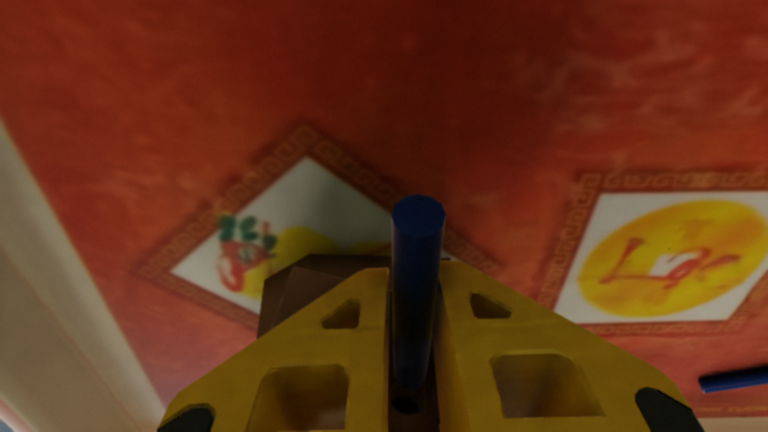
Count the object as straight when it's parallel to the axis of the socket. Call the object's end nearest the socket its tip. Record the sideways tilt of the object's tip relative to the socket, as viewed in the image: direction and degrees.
Right, 3°
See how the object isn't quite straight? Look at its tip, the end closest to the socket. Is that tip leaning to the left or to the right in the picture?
Right
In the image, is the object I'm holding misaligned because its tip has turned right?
Yes
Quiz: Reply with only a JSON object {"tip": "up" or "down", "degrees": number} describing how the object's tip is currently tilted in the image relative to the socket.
{"tip": "down", "degrees": 7}
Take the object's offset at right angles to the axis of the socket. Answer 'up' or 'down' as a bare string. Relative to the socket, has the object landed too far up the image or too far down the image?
up
